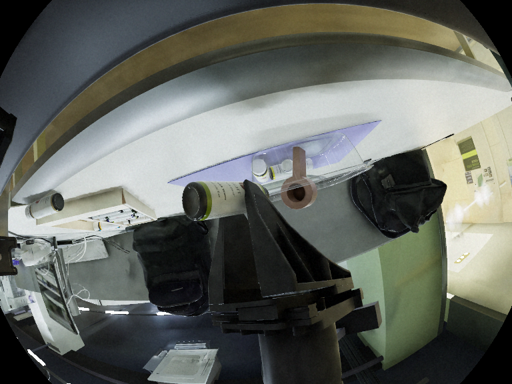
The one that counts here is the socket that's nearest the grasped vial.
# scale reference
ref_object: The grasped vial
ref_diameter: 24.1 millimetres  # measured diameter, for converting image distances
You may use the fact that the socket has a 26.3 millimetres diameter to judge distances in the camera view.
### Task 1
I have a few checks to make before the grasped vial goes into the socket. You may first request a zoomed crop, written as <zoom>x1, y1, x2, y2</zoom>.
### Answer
<zoom>150, 100, 320, 270</zoom>
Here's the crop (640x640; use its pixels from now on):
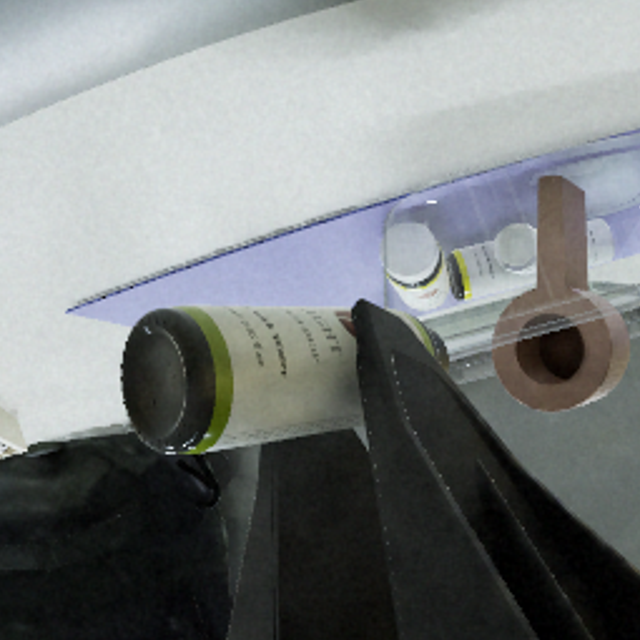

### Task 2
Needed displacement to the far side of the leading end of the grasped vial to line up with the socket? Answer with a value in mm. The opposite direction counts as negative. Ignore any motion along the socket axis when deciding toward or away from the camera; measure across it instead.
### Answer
5

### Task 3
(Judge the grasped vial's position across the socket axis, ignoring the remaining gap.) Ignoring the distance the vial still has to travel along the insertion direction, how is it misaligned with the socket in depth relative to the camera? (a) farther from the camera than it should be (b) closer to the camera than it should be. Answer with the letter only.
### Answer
b

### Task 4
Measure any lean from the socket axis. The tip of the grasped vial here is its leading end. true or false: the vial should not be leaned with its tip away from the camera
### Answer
false

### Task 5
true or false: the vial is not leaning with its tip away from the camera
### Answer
true
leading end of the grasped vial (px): [419, 361]
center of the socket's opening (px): [549, 349]
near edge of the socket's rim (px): [584, 346]
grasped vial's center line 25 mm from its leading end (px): [345, 367]
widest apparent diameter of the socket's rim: 72 px
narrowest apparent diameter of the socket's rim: 68 px
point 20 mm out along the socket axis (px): [531, 350]
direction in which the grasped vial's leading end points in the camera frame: [0.61, -0.03, 0.79]
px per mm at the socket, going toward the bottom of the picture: 2.8
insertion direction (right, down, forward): [0.50, -0.02, 0.87]

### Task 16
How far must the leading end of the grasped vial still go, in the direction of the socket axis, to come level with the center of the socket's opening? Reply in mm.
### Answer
Hard to tell from this far: roughly 94 to 121 mm. A closer look would help.
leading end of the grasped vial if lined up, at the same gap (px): [401, 361]
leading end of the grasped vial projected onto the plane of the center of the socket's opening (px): [561, 349]
